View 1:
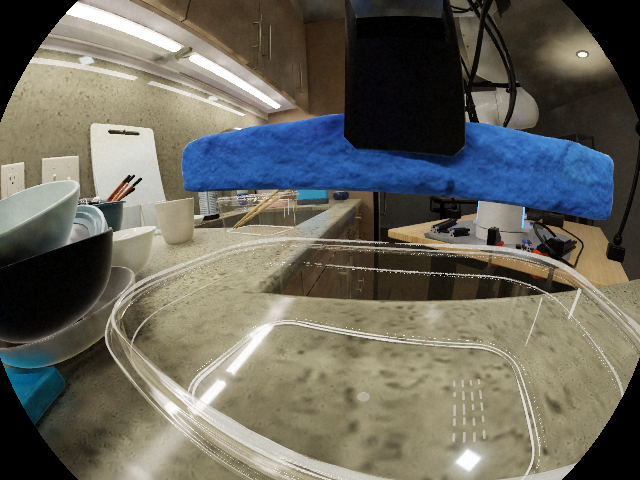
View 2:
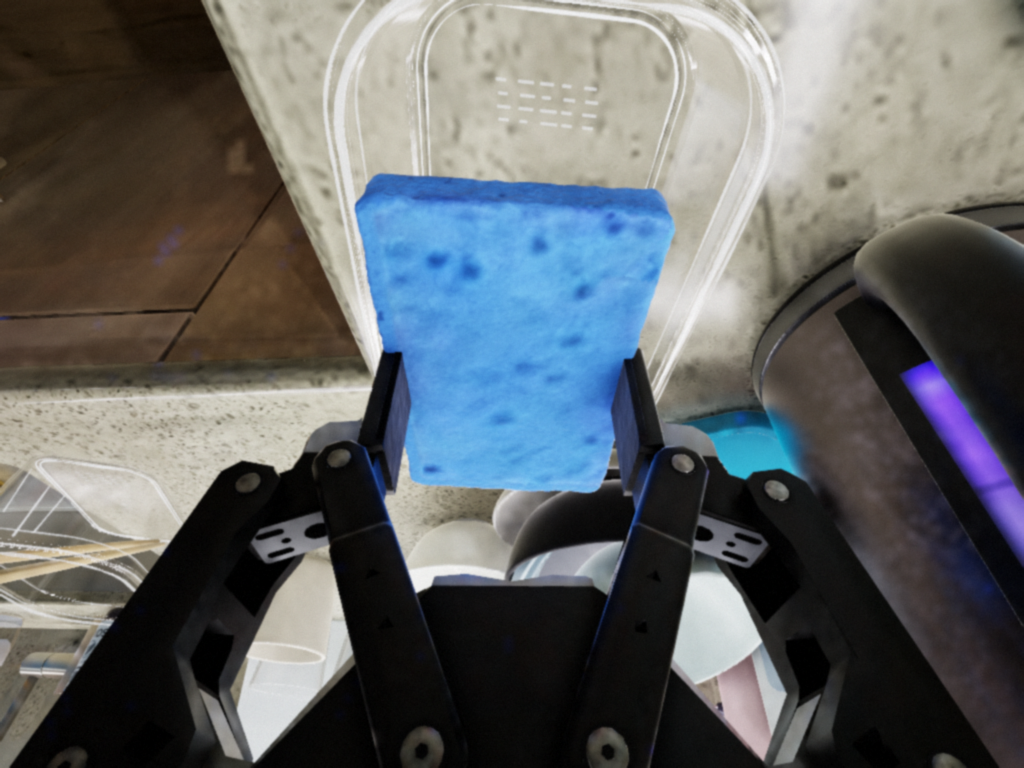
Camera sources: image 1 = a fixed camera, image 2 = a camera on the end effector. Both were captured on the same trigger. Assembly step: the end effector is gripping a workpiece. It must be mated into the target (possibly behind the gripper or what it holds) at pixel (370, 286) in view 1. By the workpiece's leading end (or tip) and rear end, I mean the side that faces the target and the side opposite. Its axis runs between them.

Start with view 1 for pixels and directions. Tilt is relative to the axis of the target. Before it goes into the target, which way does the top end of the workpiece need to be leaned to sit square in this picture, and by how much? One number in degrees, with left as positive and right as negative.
4°

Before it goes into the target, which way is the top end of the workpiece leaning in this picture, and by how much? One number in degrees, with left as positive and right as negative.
-4°

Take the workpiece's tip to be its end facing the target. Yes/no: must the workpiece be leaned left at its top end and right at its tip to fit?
yes

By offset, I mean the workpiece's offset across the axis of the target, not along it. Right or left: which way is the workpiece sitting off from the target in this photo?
right

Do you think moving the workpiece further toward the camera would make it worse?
No
